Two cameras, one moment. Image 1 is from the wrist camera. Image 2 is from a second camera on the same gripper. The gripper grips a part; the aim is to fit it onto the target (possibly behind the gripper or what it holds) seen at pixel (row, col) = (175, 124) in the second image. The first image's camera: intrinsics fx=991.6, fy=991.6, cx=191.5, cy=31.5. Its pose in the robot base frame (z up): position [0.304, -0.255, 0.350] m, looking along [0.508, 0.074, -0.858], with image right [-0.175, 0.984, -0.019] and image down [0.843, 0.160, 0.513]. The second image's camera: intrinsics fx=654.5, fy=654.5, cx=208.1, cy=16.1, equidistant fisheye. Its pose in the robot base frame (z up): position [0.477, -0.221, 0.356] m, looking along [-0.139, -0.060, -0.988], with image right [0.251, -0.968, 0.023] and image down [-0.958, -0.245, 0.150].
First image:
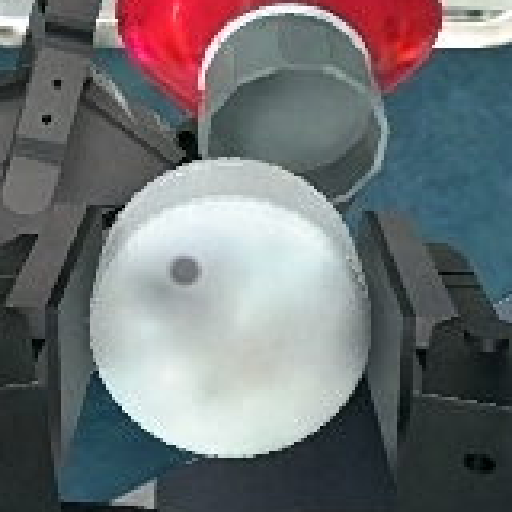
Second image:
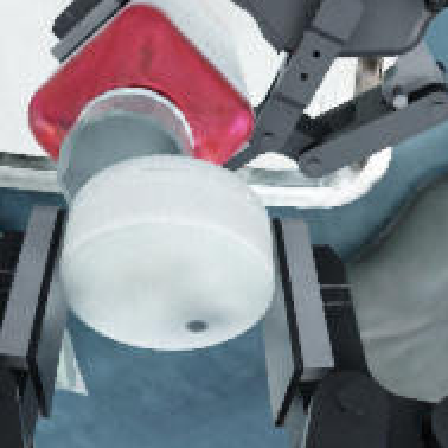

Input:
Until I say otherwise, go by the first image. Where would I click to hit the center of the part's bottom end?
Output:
(228, 278)

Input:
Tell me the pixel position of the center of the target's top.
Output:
(293, 141)

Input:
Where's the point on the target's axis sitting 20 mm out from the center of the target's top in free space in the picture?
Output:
(301, 214)

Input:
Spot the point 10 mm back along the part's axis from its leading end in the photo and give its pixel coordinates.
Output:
(229, 308)

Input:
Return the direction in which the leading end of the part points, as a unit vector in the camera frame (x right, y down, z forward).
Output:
[0.03, -0.19, 0.98]

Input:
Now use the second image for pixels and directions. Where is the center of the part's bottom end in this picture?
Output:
(169, 228)

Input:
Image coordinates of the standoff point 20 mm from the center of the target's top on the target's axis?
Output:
(115, 209)

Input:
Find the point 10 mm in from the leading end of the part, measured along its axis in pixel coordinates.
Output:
(167, 265)

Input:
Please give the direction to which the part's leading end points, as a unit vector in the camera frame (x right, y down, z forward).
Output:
[-0.01, -0.47, 0.88]

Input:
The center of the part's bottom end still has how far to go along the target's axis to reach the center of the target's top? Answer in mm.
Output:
32.4 mm

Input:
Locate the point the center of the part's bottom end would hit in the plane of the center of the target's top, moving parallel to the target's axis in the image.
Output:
(173, 169)

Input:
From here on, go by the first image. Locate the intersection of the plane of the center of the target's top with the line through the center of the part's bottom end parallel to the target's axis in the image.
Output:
(226, 152)

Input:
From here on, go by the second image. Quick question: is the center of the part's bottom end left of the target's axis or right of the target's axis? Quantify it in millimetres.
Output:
Right, 12.0 mm

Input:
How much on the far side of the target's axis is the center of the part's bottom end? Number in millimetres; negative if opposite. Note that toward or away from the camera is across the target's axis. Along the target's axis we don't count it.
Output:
-3.9

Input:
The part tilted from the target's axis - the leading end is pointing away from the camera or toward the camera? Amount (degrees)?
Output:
Toward, 20°

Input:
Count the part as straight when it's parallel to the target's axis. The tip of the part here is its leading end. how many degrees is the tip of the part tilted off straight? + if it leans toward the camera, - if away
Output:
+20°

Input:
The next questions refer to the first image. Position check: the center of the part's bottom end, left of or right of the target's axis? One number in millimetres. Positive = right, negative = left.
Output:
-12.5

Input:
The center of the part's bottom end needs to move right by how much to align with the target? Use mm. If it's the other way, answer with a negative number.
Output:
12.5
